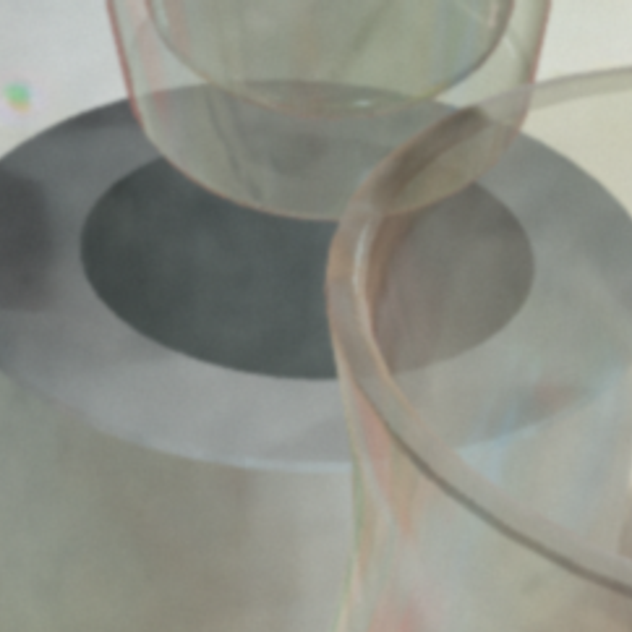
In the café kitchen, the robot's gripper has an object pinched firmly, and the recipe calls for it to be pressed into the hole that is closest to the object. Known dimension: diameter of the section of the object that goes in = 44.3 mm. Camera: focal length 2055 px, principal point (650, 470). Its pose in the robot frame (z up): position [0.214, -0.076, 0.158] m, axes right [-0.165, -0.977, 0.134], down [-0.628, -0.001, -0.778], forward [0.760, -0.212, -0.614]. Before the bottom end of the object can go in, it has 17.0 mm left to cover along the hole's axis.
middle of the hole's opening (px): (311, 247)
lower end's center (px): (331, 88)
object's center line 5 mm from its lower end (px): (331, 47)
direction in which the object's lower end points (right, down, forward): [-0.11, 0.62, 0.78]
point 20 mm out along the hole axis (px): (318, 68)
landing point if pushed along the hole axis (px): (325, 237)
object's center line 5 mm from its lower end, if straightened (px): (333, 41)
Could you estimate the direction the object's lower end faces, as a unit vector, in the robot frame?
[0.22, -0.05, -0.97]
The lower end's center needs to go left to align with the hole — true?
yes
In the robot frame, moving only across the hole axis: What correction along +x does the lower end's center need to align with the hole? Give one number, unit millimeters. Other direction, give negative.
-1.9
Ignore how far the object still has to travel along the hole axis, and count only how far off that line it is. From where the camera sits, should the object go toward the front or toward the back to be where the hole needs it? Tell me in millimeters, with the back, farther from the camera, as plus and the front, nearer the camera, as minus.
-2.0 mm
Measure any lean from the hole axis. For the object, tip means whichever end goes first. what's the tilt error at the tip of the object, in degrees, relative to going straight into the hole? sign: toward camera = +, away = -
-13°
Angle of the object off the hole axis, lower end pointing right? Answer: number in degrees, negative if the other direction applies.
2
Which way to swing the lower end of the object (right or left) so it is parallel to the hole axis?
left
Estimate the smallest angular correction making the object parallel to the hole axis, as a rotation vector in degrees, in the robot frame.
[3, 13, 0]
